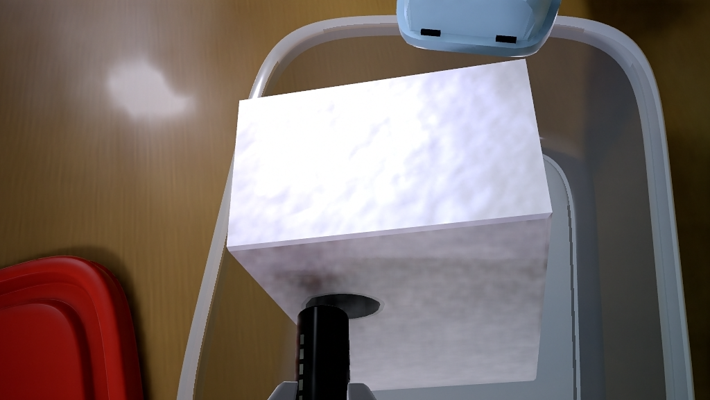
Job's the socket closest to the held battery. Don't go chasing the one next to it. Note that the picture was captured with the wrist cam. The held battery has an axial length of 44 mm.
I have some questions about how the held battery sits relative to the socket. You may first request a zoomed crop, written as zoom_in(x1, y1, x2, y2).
zoom_in(210, 180, 430, 400)
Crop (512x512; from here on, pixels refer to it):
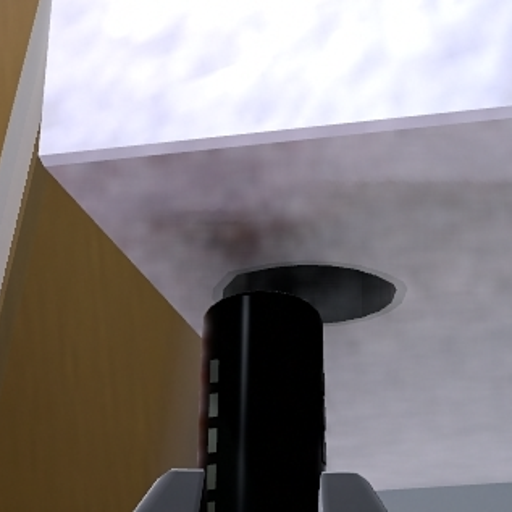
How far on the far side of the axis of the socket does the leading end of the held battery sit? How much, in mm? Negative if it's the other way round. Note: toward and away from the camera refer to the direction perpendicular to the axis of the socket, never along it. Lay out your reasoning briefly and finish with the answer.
Leading end at (262, 305), socket at (307, 296)
Gap along the axis ≈ 1.4 mm
Pushed straight in, it lands at (262, 289)
Its miss has a component of 6.5 px toward the camera
Scale that way ≈ 3.97 px/mm
Offset = 6.5 / 3.97 = 1.6 mm
Answer: -1.6
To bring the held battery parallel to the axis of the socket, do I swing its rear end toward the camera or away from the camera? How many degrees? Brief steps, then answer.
Leading end at (262, 305)
10 mm back along its center line: (261, 412)
If it were straight, that would be at (261, 420)
The difference has a component of 6.0 px toward the camera
At about 3.34 px/mm, that's 6.0 / 3.34 = 1.8 mm
Its rear end leans asin(1.8 / 10) = 10° that way, so its leading end points away from the camera
Answer: away, 10°
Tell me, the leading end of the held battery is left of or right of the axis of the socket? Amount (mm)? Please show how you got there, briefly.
Leading end at (262, 305), socket at (307, 296)
Gap along the axis ≈ 1.4 mm
Pushed straight in, it lands at (262, 289)
Its miss has a component of 44.4 px left
Scale that way ≈ 11.53 px/mm
Offset = 44.4 / 11.53 = 3.9 mm
Answer: left, 3.9 mm
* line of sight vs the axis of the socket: 70°
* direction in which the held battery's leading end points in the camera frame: [-0.02, -0.77, 0.63]
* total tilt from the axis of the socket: 10°
